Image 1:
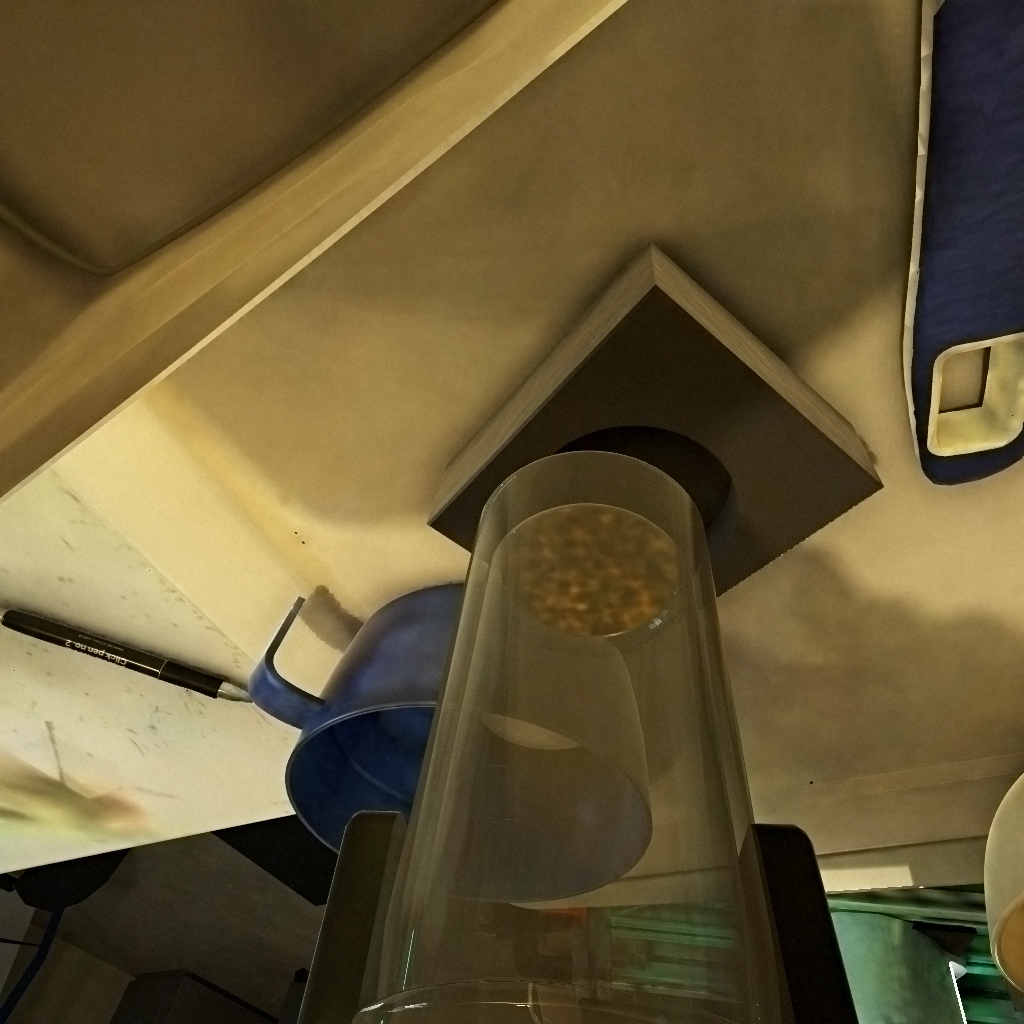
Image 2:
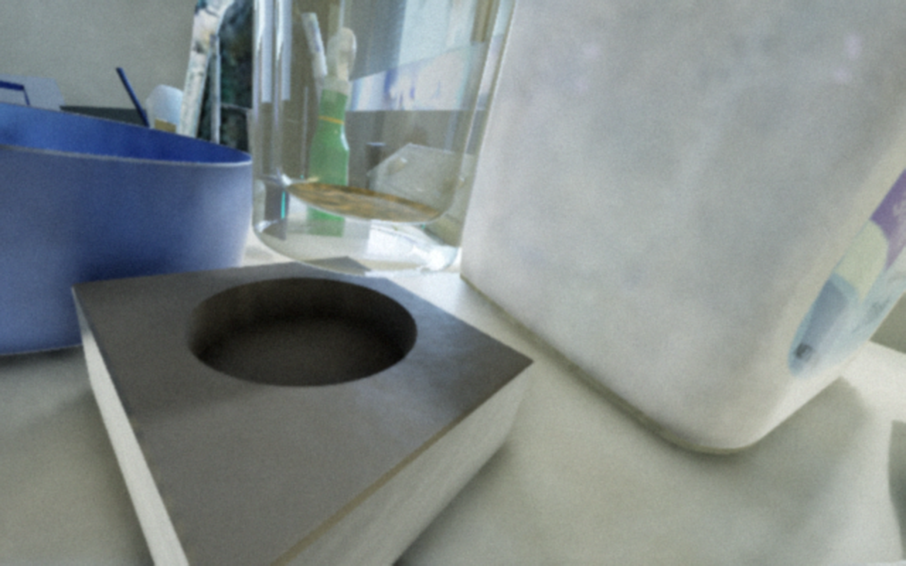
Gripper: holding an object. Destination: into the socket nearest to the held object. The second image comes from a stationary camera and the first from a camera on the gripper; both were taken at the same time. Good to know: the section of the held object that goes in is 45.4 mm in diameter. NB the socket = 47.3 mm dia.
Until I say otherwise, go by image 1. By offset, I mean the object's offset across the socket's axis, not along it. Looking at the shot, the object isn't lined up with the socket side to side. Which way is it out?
Left
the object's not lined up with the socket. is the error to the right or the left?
to the left
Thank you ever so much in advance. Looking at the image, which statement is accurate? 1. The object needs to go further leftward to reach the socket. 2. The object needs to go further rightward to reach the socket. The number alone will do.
2
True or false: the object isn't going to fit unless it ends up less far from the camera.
False
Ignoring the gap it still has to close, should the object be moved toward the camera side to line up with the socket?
No
